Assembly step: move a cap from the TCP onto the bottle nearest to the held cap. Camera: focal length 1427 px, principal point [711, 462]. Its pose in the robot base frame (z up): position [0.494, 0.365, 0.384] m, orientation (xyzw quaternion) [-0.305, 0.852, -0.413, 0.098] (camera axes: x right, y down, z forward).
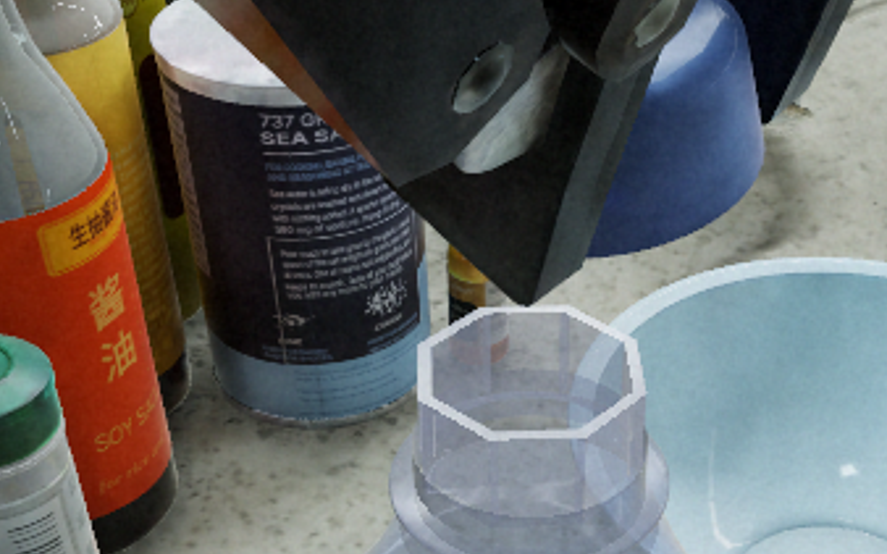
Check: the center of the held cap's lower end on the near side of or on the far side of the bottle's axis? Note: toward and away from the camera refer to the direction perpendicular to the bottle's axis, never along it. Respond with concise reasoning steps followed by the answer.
Leading end at [614, 168], bottle at [531, 368]
Gap along the axis ≈ 22.2 mm
Pushed straight on, it lands at [606, 340]
Its miss has a component of 31.1 px to the far side
Scale that way ≈ 5.15 px/mm
Offset = 31.1 / 5.15 = 6.0 mm
=> far side
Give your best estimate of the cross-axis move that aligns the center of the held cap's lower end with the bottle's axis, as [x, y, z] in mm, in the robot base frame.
[2.5, 10.1, 0.0]
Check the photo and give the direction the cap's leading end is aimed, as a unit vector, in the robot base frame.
[-0.12, -0.20, -0.97]
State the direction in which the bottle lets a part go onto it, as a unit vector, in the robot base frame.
[0.00, 0.00, -1.00]
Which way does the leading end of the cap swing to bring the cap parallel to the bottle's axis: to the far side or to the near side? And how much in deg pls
4° to the near side
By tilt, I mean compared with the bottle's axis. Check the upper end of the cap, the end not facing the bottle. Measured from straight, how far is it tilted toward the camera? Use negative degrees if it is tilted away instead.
4°
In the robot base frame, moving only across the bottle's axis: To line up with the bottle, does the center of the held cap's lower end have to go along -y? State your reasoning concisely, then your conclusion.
Move right ≈ -8.5 mm, along [-0.76, -0.65, 0.00]
Move to the far side ≈ -6.0 mm, along [0.65, -0.76, 0.00]
y: -8.5 × -0.65 + -6.0 × -0.76 = 10.1 mm
=> no
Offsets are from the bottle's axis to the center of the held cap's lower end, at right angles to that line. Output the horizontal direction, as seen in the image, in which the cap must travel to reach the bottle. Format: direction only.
left
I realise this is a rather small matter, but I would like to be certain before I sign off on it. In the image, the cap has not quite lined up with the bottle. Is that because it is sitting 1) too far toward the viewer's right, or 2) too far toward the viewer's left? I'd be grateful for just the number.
1
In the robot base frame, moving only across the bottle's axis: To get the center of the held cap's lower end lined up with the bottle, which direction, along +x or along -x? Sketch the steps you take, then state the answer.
Move right ≈ -8.5 mm, along [-0.76, -0.65, 0.00]
Move to the far side ≈ -6.0 mm, along [0.65, -0.76, 0.00]
x: -8.5 × -0.76 + -6.0 × 0.65 = 2.6 mm
=> +x
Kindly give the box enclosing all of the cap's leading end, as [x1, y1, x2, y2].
[466, 87, 764, 261]
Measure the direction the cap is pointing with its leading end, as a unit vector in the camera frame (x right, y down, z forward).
[0.13, 0.70, 0.70]
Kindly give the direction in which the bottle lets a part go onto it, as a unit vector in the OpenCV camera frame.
[-0.08, 0.76, 0.64]
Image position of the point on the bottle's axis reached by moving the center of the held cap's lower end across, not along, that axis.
[531, 193]
